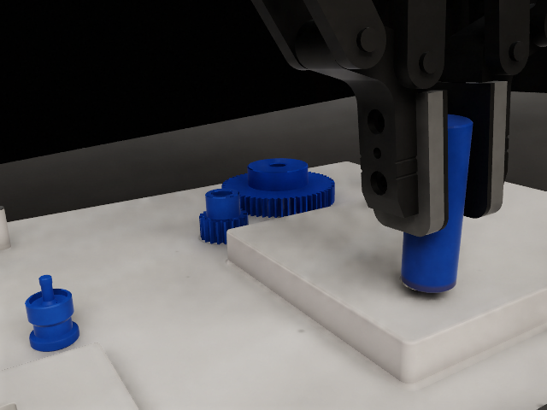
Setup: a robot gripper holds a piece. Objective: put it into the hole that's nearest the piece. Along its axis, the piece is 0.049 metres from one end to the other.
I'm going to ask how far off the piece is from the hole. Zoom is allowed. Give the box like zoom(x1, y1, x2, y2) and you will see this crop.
zoom(350, 210, 510, 370)
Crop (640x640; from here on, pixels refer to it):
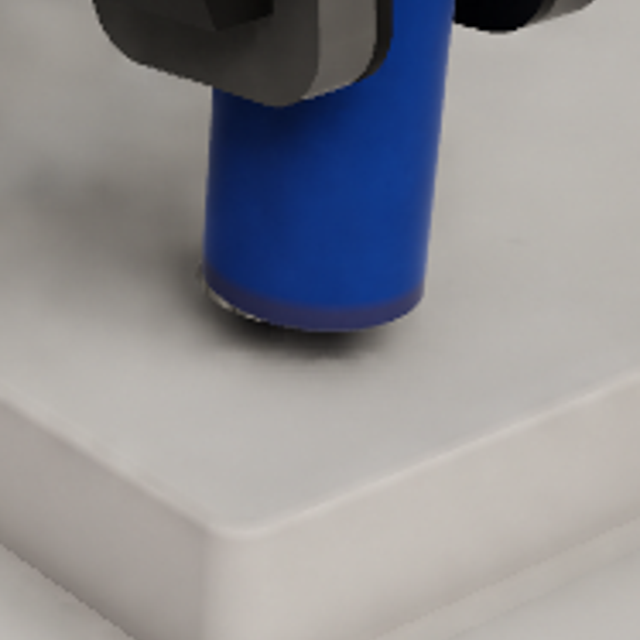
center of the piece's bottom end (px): (311, 281)
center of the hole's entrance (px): (306, 280)
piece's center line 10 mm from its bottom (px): (321, 160)
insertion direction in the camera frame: [0.03, 0.95, 0.30]
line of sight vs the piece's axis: 62°
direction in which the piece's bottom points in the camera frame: [0.03, 0.93, 0.36]
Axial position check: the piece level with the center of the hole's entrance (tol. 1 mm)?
no
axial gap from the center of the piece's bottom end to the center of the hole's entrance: 4.1 mm
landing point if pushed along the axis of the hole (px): (308, 331)
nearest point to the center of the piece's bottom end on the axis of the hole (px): (309, 232)
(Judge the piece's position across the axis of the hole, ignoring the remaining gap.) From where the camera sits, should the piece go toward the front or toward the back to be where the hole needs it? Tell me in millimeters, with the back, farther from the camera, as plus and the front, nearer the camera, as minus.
+9.1 mm
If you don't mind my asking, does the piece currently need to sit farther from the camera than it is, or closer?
farther
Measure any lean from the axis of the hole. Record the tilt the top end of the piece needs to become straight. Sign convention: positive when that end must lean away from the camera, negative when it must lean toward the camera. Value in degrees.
4°
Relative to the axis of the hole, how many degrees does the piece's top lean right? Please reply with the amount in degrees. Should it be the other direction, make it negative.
+1
